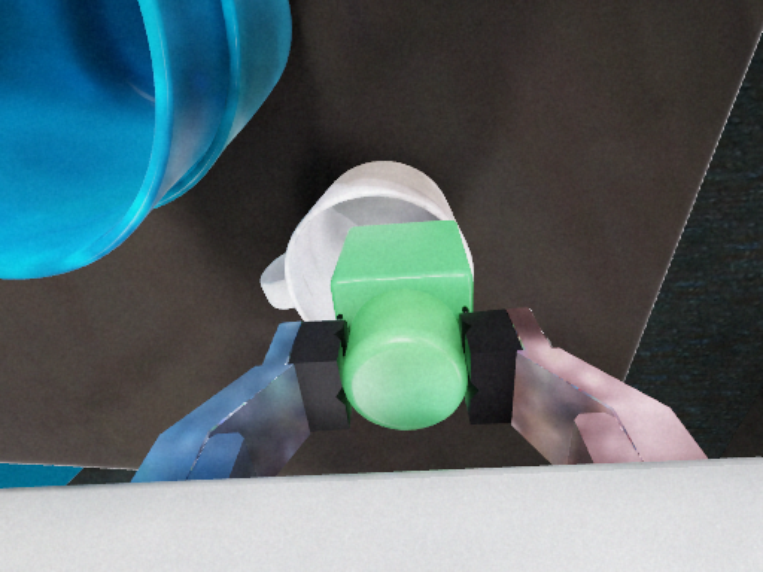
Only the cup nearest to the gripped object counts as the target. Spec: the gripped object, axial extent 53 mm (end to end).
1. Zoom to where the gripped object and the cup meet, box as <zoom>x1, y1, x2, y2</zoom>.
<zoom>200, 80, 640, 520</zoom>
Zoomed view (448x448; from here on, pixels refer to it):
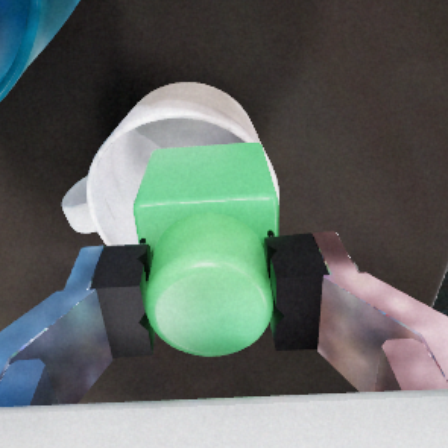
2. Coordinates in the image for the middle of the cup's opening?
(180, 205)
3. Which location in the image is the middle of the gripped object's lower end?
(209, 194)
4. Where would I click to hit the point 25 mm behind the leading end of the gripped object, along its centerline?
(209, 238)
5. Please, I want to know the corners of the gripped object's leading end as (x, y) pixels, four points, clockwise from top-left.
(150, 148), (262, 140), (263, 237), (163, 242)
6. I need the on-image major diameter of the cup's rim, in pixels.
181
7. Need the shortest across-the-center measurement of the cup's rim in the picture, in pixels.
156
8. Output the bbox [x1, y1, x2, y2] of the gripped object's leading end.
[150, 140, 263, 242]
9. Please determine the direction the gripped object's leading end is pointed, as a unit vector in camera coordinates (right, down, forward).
[0.05, -0.46, 0.88]
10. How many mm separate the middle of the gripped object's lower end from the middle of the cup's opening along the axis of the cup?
8 mm
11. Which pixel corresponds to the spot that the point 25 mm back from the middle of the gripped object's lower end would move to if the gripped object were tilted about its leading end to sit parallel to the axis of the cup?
(208, 245)
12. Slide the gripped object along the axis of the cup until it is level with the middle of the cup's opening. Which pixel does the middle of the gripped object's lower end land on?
(209, 181)
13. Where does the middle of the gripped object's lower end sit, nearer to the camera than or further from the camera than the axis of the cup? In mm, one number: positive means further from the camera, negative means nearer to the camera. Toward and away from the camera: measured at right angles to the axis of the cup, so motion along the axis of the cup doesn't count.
-10
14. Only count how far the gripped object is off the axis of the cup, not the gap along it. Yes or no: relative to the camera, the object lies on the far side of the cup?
No
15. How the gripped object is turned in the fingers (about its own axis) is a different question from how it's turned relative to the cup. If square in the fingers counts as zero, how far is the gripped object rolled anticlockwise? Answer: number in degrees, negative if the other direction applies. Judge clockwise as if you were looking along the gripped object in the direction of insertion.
0.0
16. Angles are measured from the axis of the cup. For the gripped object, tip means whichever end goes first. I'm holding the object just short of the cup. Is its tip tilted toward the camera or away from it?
Away from the camera.
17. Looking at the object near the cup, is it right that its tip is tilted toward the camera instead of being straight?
No
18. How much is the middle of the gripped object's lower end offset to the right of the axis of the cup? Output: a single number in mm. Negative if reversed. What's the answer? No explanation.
9
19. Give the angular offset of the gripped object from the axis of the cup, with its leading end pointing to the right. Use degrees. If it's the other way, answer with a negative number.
-0.1
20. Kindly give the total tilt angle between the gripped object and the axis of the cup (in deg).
4.5
